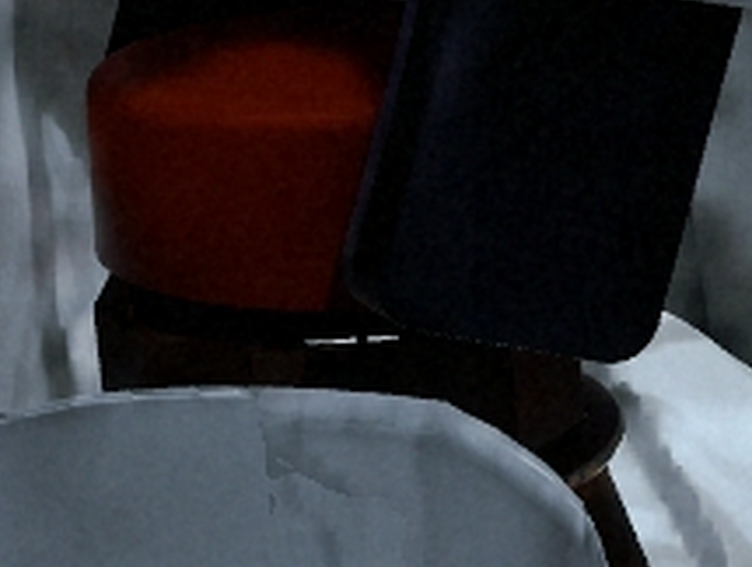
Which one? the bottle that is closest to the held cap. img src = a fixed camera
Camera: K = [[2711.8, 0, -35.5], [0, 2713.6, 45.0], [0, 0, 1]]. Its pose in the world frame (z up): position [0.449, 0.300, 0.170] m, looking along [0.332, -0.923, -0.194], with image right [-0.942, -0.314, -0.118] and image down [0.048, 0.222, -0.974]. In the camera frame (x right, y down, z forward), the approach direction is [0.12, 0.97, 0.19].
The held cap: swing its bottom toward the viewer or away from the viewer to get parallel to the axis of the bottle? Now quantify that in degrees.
away, 1°

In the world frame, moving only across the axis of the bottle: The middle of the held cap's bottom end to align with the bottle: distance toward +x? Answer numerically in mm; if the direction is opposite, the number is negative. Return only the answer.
+3

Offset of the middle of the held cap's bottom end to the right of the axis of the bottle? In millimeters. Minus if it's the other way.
+3

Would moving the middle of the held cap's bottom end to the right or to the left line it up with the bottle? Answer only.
left

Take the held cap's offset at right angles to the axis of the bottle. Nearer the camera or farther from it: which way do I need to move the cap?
Nearer the camera.

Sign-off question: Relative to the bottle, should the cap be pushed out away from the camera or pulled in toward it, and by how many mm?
In toward the camera, 1 mm

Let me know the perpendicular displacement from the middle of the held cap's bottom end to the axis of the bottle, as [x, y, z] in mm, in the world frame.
[3.1, 2.2, 0.0]

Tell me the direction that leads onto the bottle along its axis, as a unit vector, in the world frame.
[0.00, 0.00, -1.00]

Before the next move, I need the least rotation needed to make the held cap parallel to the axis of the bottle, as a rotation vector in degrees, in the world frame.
[-1, 2, 0]

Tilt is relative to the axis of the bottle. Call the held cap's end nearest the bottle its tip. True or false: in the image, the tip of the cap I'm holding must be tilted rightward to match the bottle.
True

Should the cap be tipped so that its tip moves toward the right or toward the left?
Its tip should move toward the right.

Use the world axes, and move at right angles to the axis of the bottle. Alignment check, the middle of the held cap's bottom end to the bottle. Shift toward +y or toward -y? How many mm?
+y, 2 mm
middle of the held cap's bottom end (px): (373, 230)
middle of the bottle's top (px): (332, 273)
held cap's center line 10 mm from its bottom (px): (366, 106)
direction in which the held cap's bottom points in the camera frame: [0.08, 0.98, 0.18]
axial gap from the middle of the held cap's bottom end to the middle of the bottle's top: 3 mm
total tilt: 2°
